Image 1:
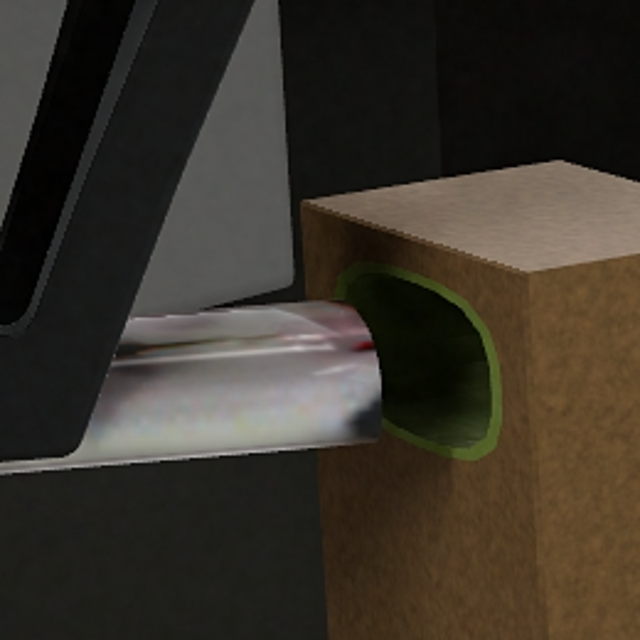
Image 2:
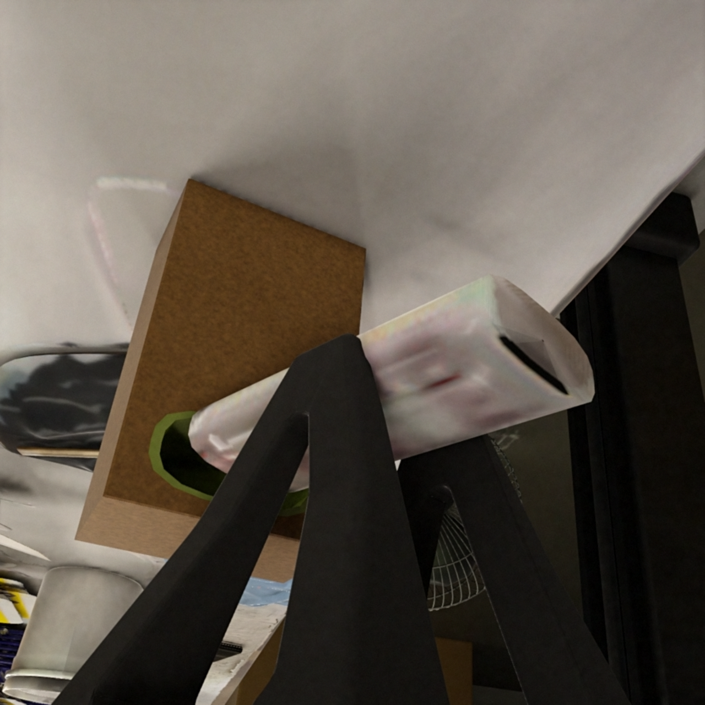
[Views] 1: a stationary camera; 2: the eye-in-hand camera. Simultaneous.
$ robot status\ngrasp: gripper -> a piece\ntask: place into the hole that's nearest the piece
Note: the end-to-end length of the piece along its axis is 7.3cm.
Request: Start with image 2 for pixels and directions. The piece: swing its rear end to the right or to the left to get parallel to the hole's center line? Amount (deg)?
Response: left, 18°
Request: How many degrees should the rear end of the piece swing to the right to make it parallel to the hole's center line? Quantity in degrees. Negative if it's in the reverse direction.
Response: -18
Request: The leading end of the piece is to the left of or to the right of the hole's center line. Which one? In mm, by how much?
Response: 0 mm
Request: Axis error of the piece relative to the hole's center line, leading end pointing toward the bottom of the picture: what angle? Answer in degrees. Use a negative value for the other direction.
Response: -2
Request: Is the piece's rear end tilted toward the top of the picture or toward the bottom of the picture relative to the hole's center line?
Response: down
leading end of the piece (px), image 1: (359, 369)
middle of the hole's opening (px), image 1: (415, 359)
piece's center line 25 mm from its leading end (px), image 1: (137, 387)
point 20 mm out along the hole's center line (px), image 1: (256, 387)
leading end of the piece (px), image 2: (248, 452)
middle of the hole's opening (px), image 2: (238, 463)
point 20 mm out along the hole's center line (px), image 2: (272, 430)
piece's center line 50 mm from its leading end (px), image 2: (427, 384)
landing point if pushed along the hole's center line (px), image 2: (237, 463)
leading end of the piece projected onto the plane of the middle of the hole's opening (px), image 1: (417, 359)
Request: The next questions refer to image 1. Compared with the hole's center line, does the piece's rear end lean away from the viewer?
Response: yes
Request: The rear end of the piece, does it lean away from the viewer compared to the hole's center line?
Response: yes
